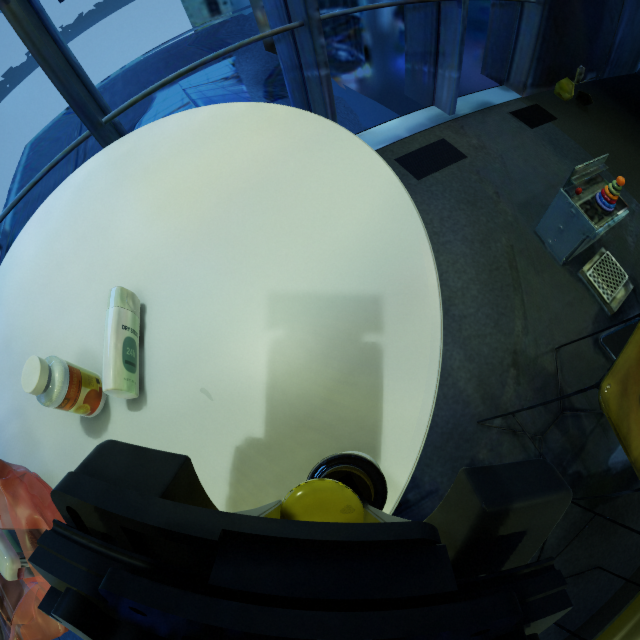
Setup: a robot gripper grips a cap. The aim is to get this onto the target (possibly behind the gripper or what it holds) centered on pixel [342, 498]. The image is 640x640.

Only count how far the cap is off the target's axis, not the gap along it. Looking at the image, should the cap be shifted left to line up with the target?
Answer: No

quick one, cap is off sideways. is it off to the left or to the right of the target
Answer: to the left

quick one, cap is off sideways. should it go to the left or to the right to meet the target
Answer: to the right

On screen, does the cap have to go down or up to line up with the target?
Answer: Up

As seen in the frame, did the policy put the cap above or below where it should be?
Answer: Below

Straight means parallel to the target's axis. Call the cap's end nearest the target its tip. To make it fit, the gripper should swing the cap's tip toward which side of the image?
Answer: Right
